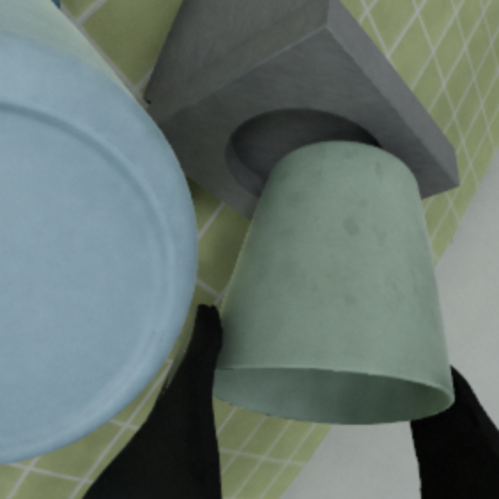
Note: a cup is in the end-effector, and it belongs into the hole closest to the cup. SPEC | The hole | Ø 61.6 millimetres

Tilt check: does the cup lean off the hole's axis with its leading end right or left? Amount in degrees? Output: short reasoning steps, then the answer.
Leading end at [342, 186]
50 mm back along its center line: [333, 306]
If it were straight, that would be at [334, 307]
The difference has a component of 1.3 px left
At about 3.08 px/mm, that's 1.3 / 3.08 = 0.4 mm
Its rear end leans asin(0.4 / 50) = 0° that way
=> 0°
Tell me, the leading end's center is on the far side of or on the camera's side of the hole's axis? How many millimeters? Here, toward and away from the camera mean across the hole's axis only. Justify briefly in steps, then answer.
Leading end at [342, 186], hole at [304, 166]
Gap along the axis ≈ 3.6 mm
Pushed straight in, it lands at [342, 178]
Its miss has a component of 8.8 px away from the camera
Scale that way ≈ 1.6 px/mm
Offset = 8.8 / 1.6 = 5.5 mm
=> 5.5 mm to the far side
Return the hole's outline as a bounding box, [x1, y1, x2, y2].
[224, 108, 386, 211]
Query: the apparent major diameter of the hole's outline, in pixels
162
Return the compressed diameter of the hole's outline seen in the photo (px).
102
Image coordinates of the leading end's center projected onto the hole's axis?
[304, 174]
